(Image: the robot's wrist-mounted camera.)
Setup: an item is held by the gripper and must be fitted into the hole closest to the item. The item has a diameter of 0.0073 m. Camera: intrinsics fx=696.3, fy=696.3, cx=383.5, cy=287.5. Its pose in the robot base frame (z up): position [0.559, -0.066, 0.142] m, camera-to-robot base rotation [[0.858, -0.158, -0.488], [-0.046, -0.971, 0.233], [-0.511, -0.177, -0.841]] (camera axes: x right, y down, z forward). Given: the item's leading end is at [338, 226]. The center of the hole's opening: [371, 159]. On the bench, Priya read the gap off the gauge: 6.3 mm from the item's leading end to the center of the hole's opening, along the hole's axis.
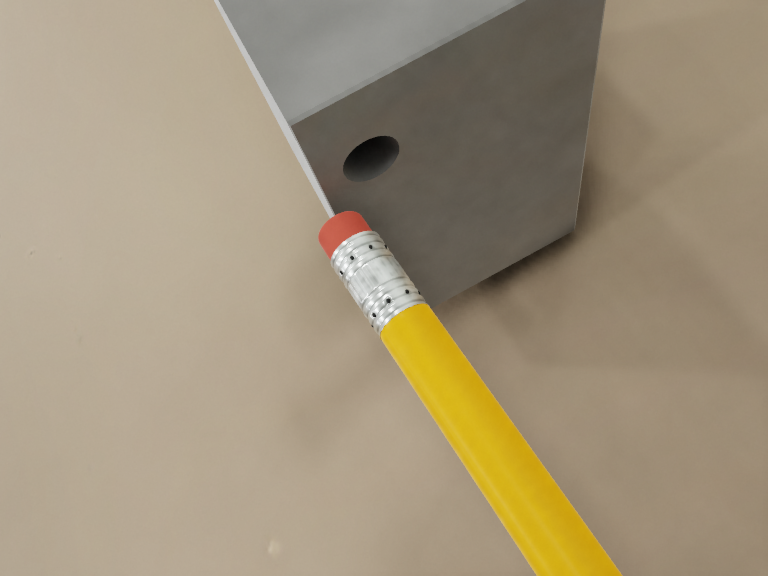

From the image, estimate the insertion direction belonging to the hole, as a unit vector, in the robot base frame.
[-0.47, 0.88, 0.00]
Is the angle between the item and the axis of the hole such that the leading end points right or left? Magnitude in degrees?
Left, 5°
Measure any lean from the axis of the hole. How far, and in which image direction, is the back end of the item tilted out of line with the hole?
5° to the right
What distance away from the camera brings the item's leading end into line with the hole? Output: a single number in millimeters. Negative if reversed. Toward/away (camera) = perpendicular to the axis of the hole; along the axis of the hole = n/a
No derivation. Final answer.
-0.3
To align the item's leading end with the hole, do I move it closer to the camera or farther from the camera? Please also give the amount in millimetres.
Closer, 0.3 mm
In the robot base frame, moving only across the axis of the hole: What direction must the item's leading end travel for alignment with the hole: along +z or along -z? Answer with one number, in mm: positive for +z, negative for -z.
-2.4
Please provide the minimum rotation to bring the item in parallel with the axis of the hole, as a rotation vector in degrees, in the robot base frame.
[-1, -1, -4]
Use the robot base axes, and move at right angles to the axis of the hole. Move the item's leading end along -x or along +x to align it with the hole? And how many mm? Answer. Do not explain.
+x, 7.0 mm
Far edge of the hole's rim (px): [379, 175]
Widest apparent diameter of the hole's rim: 63 px
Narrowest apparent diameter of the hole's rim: 37 px
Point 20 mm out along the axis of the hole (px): [442, 274]
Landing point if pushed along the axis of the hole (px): [319, 191]
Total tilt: 5°
